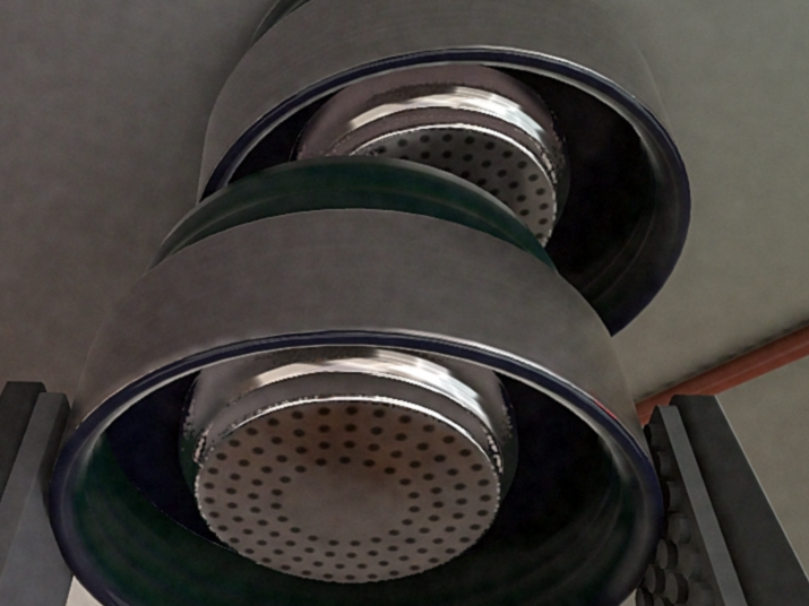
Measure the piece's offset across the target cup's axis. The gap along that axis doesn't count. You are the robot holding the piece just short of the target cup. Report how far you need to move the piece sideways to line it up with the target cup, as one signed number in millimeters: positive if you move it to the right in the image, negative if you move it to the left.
+12.7 mm
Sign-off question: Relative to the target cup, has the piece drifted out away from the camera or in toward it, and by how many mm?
Out away from the camera, 6.0 mm
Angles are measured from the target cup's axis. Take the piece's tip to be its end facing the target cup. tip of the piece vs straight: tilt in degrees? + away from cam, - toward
+8°
